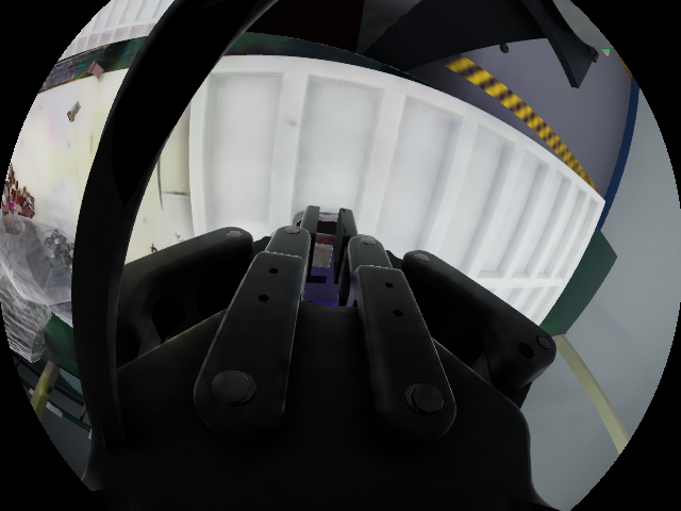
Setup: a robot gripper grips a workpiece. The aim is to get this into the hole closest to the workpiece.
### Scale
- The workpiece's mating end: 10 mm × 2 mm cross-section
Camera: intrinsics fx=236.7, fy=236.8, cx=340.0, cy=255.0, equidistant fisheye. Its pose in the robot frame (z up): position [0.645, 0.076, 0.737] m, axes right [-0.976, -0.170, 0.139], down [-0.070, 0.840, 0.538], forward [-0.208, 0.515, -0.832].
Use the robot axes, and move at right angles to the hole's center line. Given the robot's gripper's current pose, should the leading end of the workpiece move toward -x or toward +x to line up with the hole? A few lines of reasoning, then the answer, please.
Move to the right ≈ -1.8 mm, along [-0.99, 0.00, 0.15]
Move away from the viewer ≈ 2.5 mm, along [-0.15, 0.00, -0.99]
x: -1.8 × -0.99 + 2.5 × -0.15 = 1.4 mm
Answer: +x

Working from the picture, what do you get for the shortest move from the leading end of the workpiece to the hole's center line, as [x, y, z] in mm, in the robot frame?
[1.4, 0.0, -2.8]

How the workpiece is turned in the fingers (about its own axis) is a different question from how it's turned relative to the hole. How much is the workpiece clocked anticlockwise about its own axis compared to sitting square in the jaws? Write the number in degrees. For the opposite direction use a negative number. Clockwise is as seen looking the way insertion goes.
1

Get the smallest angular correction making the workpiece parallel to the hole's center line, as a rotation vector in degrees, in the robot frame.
[0, 0, 1]

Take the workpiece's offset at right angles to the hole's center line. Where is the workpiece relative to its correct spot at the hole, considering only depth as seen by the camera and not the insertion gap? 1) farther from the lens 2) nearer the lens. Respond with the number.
2

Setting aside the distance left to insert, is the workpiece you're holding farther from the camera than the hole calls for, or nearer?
Nearer

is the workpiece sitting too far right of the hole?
yes

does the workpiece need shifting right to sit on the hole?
no

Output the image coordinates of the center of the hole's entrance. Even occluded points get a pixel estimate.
[315, 279]

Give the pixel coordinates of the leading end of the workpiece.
[320, 266]

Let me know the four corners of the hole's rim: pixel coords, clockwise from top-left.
[302, 275], [327, 276], [328, 283], [303, 282]

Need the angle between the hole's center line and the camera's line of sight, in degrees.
52 degrees

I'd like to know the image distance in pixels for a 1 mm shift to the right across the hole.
1.7

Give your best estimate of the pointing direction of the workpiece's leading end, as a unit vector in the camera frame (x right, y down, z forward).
[-0.19, 0.84, 0.51]

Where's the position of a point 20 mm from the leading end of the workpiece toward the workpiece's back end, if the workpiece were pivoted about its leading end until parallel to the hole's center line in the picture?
[325, 235]

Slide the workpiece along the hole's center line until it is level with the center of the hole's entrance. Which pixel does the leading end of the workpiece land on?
[317, 282]
